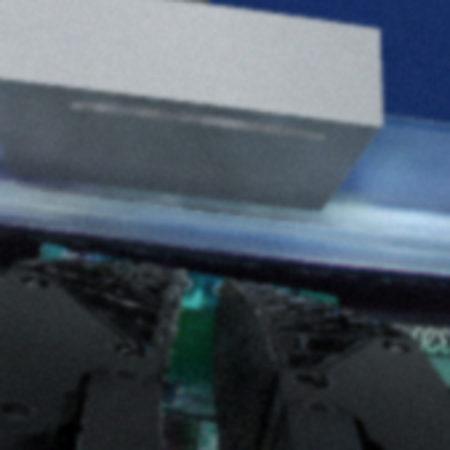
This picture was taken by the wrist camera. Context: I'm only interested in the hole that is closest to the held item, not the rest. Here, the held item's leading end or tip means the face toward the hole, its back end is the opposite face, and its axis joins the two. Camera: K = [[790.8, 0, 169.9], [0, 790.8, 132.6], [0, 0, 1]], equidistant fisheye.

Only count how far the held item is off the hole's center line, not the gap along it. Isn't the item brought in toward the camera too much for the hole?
Yes
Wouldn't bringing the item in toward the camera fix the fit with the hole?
No
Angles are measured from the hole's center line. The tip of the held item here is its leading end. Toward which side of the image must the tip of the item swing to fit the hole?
Left
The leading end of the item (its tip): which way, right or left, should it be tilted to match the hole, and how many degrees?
Left, 4°
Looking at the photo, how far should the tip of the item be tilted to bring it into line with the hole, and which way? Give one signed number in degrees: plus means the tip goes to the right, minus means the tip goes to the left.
-4°
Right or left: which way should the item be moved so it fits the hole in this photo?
left
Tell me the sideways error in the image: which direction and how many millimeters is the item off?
Right, 2 mm
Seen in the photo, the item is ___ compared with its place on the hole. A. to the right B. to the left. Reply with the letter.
A
